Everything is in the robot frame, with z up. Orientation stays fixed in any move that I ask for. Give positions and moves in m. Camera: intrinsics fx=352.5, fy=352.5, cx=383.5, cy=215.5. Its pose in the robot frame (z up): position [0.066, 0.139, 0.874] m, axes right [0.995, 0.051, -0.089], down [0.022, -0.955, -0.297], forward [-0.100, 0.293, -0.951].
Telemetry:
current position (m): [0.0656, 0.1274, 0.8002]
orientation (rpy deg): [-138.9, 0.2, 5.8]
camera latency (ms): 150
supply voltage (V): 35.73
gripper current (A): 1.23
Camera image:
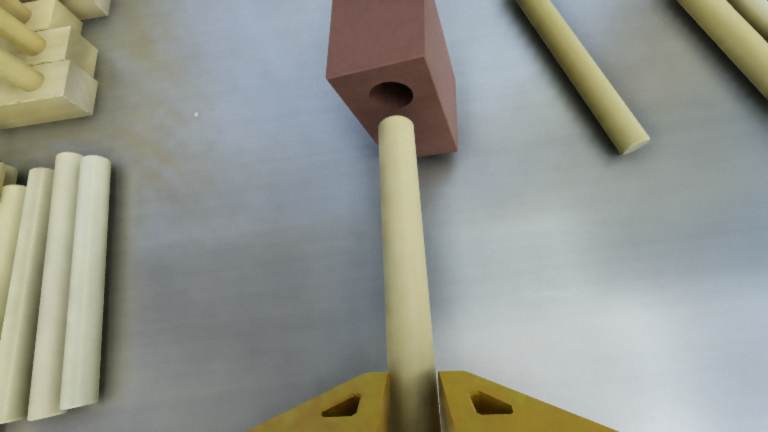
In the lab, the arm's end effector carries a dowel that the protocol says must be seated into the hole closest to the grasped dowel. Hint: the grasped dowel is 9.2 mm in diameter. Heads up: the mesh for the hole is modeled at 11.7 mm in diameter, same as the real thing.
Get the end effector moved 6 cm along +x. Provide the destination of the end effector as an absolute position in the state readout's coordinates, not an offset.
[0.1256, 0.1274, 0.8002]
